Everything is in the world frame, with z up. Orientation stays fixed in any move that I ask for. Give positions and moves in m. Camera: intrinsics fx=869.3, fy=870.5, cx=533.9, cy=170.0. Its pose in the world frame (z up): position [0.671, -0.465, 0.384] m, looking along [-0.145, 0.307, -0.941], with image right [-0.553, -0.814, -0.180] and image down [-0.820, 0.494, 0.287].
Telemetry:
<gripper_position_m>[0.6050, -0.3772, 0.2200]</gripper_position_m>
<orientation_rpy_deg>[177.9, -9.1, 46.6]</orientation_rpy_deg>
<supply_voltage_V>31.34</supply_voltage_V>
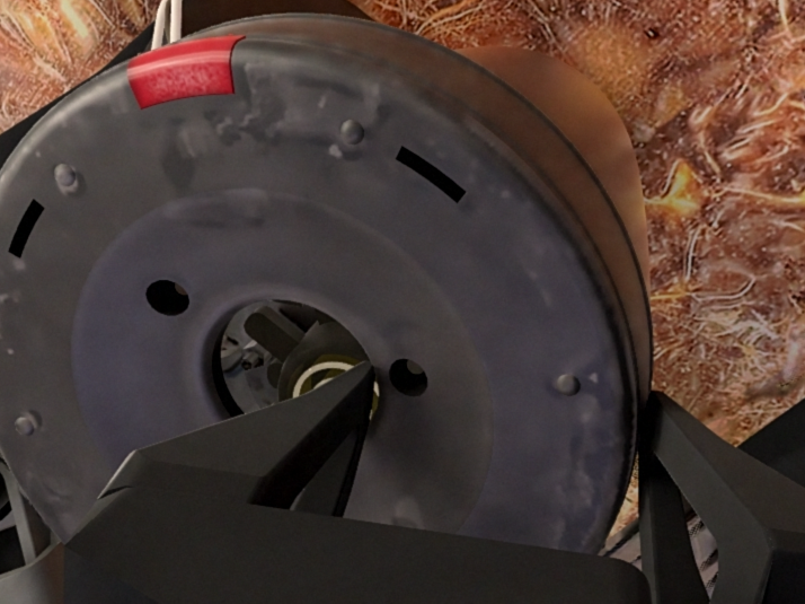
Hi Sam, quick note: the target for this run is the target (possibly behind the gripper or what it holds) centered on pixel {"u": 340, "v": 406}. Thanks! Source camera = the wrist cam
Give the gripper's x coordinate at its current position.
0.6050
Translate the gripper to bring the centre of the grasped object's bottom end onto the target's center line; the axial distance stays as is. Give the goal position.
[0.5877, -0.3648, 0.2200]
